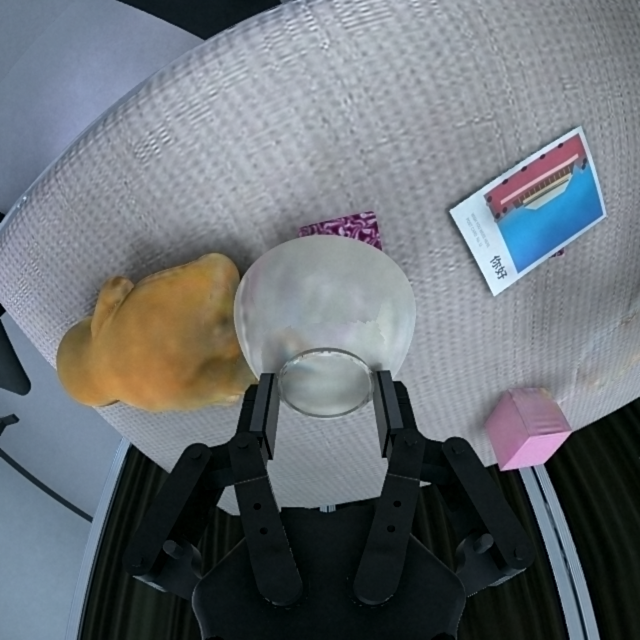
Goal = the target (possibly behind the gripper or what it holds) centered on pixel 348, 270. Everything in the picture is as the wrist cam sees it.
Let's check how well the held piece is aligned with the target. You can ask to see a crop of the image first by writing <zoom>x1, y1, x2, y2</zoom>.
<zoom>200, 190, 460, 450</zoom>
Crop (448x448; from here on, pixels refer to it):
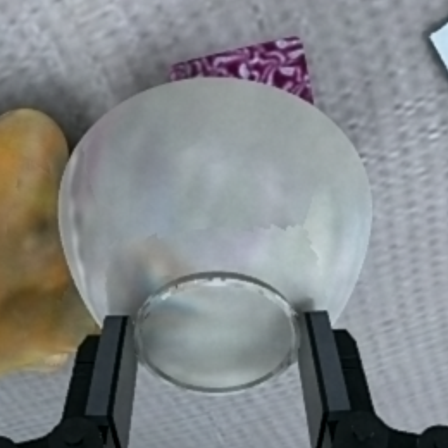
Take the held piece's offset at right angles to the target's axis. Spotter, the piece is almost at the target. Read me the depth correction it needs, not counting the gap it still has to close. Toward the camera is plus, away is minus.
+2.3 mm
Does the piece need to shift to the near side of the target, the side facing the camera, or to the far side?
near
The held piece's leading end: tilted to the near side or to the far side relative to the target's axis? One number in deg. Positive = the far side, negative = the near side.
1.5
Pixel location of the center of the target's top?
[255, 138]
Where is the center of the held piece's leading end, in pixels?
[215, 225]
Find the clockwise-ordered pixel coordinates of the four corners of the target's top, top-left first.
[166, 65], [301, 34], [331, 203], [216, 227]
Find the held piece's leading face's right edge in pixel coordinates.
[371, 213]
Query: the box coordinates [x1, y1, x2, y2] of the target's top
[166, 34, 331, 227]
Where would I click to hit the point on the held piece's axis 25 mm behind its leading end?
[215, 267]
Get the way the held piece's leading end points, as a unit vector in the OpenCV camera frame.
[0.00, -0.56, 0.83]
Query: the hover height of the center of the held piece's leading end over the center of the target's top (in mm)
62.6
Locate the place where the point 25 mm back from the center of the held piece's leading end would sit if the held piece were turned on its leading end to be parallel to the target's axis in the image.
[215, 269]
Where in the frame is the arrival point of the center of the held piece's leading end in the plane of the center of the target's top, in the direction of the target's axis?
[214, 146]
